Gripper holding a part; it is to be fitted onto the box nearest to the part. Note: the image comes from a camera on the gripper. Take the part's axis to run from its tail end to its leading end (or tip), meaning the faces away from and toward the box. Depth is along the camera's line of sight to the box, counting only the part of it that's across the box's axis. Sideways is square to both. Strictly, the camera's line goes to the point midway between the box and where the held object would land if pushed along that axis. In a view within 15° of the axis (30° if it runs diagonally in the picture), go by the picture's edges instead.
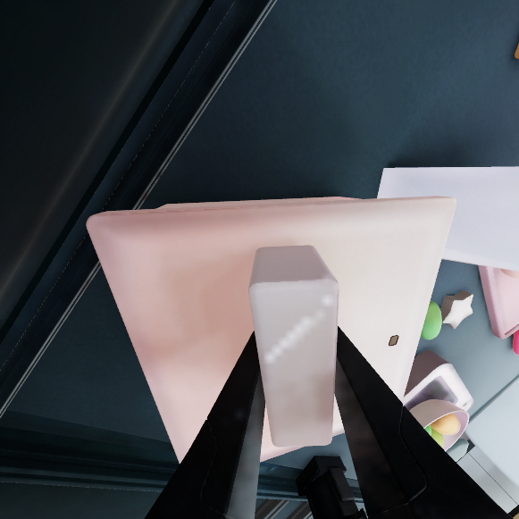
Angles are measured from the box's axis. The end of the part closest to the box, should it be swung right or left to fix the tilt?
It should be swung left.
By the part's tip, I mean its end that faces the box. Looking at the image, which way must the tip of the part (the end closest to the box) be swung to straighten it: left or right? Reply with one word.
left
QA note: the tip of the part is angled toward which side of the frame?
Right
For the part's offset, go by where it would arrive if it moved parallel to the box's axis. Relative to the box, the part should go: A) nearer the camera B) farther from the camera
B
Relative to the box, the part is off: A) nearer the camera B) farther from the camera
A
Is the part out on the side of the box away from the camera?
No
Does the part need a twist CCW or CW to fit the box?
It needs a 2° twist CW.
